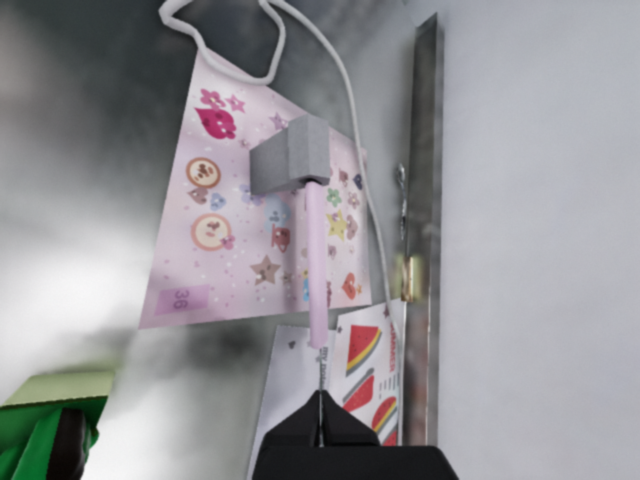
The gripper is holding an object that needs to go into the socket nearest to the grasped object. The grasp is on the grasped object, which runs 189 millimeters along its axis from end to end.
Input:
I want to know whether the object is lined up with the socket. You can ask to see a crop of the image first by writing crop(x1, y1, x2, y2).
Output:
crop(270, 140, 390, 260)
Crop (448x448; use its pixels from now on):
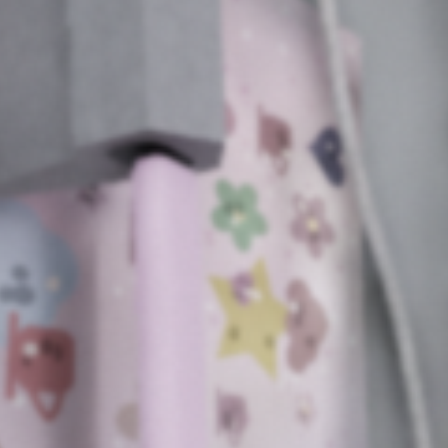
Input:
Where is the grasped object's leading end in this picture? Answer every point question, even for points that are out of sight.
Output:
(165, 162)
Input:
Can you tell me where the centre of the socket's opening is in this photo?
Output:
(151, 158)
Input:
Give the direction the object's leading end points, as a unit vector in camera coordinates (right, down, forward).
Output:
[-0.03, -1.00, 0.03]
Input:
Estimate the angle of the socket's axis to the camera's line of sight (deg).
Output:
72 deg
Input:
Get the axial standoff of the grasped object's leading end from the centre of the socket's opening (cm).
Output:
0.17 cm
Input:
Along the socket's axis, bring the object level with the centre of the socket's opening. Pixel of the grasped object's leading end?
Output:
(165, 153)
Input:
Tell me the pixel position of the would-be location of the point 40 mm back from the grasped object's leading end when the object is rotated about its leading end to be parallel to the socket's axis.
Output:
(174, 381)
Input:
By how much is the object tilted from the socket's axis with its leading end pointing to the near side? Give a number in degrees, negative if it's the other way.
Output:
0
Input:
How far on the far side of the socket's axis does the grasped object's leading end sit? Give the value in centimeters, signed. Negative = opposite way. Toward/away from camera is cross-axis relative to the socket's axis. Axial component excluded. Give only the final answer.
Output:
-0.29
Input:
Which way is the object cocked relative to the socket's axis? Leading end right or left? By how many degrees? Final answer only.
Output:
right, 1 deg
